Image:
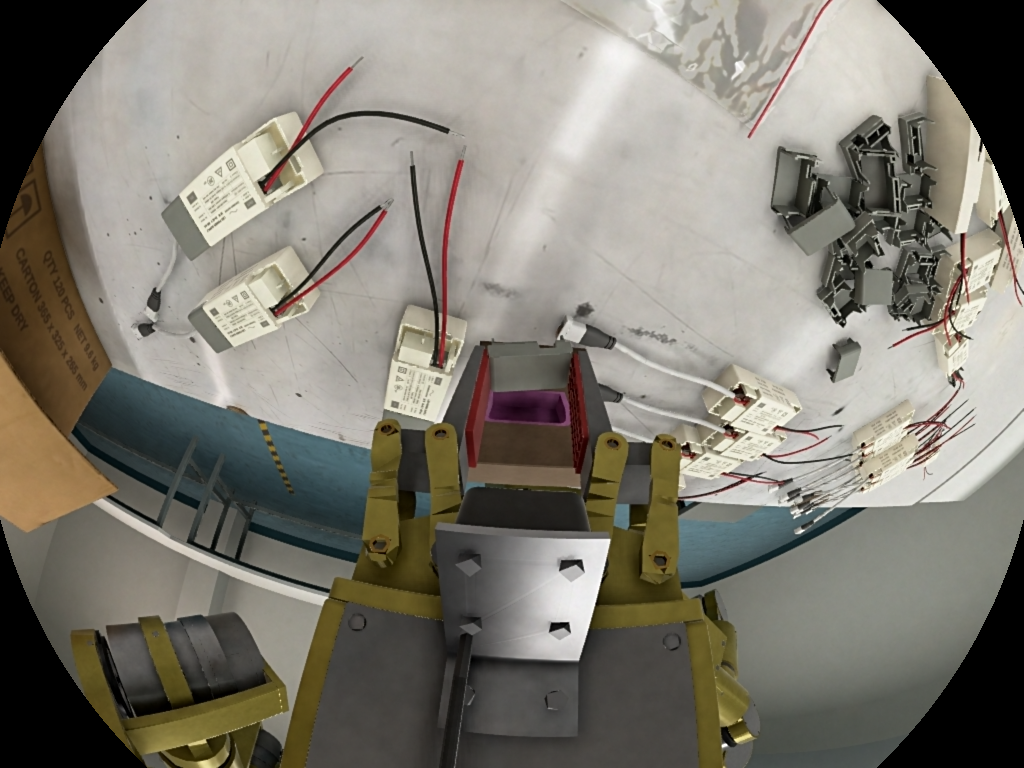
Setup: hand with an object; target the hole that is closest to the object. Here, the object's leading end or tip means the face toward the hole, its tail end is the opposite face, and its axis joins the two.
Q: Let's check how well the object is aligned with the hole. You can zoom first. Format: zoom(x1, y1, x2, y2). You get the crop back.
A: zoom(440, 300, 610, 470)
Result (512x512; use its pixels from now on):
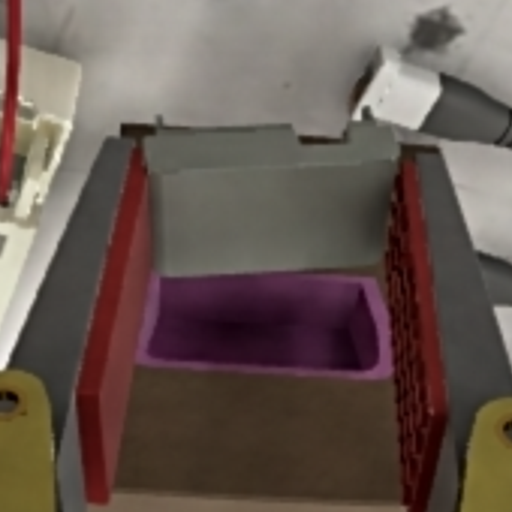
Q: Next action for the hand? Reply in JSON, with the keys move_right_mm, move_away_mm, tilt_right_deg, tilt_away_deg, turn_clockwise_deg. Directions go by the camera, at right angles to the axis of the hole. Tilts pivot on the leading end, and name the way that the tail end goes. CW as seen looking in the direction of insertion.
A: {"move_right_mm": 2.1, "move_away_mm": -0.1, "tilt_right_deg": 4, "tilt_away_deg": 1, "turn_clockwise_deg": 6}
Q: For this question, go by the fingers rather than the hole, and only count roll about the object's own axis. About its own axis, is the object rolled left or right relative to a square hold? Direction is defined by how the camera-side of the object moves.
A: Right
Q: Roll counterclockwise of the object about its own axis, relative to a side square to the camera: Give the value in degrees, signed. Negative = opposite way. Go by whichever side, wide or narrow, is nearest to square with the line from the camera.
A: 8
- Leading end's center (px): (264, 235)
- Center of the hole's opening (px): (261, 319)
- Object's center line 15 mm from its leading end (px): (267, 173)
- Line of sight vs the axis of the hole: 39°
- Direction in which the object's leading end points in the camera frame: [0.00, 0.66, 0.75]
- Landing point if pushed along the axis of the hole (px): (251, 317)
